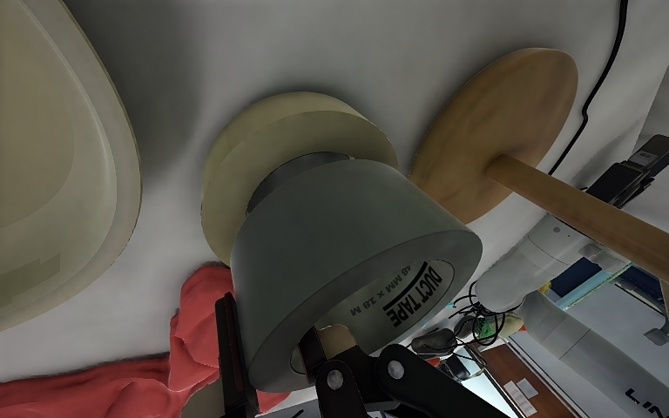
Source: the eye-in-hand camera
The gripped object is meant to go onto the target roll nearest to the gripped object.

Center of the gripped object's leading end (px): (332, 244)
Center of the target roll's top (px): (315, 213)
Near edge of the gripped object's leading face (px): (292, 175)
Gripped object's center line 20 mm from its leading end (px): (348, 273)
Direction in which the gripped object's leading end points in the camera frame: [-0.41, -0.60, 0.68]

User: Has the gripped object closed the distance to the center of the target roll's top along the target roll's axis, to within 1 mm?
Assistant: No
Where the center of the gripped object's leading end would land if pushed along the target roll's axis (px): (320, 224)

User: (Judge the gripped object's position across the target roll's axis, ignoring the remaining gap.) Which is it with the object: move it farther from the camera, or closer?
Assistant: Move it closer to the camera, 9.8 mm.

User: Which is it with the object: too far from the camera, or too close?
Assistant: Too far from the camera, 9.8 mm.
